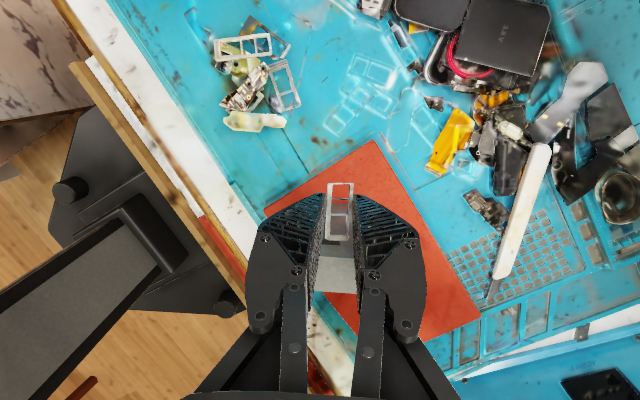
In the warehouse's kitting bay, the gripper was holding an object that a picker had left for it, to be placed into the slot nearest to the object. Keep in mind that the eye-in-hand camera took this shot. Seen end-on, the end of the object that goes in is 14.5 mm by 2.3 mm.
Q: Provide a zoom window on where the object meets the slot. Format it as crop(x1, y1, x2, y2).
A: crop(270, 150, 390, 270)
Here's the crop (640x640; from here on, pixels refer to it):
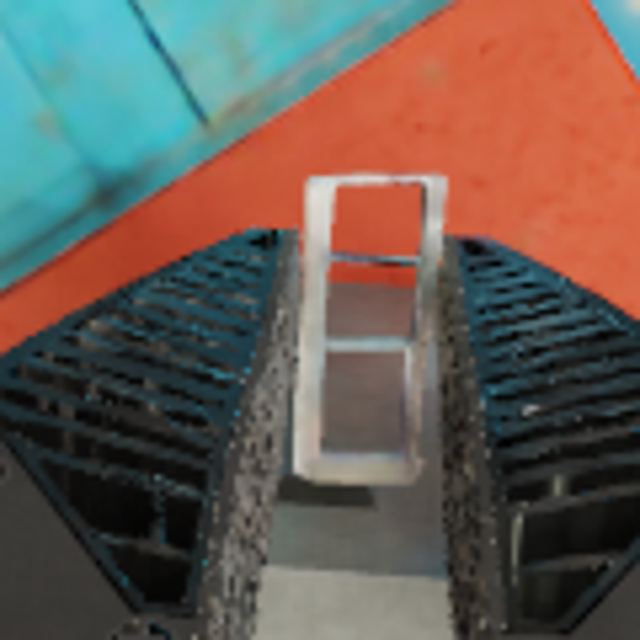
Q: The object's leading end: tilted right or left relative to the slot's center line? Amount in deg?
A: right, 1.0°
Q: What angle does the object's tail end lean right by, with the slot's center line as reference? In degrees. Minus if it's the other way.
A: -1.0
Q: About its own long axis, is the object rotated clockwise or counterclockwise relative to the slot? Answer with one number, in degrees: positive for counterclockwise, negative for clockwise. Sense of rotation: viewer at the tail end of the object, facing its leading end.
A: 2.8
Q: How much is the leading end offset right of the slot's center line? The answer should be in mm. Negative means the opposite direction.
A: 7
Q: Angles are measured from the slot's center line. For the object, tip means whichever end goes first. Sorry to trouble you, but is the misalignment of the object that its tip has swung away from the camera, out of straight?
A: Yes
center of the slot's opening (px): [293, 490]
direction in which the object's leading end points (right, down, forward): [-0.04, 0.91, 0.41]
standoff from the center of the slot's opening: 2 mm
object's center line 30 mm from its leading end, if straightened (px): [378, 225]
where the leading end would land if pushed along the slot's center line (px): [353, 498]
